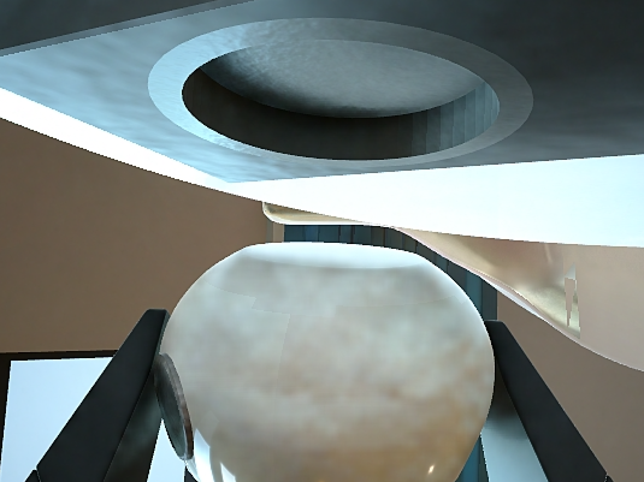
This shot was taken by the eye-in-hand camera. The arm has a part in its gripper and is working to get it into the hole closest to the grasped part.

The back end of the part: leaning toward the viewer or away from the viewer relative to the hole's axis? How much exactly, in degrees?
away, 14°
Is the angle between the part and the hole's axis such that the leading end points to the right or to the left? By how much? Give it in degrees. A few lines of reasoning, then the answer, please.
Leading end at (333, 253)
30 mm back along its center line: (326, 395)
If it were straight, that would be at (326, 405)
The difference has a component of 0.6 px to the left
At about 4.96 px/mm, that's 0.6 / 4.96 = 0.1 mm
Its back end leans asin(0.1 / 30) = 0° that way
Final answer: 0°
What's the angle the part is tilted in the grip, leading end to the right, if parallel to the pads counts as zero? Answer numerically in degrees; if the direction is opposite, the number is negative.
0
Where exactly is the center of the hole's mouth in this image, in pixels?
(340, 116)
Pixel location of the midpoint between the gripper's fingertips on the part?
(336, 319)
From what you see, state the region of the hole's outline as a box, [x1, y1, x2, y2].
[182, 39, 499, 160]
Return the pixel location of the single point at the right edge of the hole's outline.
(492, 123)
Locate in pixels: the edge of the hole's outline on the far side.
(338, 160)
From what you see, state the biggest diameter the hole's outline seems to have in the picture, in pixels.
317 px
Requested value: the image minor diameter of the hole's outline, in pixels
119 px
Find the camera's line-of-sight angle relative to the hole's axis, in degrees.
69°
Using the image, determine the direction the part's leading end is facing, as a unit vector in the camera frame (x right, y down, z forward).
[0.05, -0.99, -0.15]
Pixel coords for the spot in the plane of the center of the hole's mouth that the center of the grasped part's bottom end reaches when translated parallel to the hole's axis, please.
(339, 116)
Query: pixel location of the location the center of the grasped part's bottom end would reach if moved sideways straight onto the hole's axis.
(334, 253)
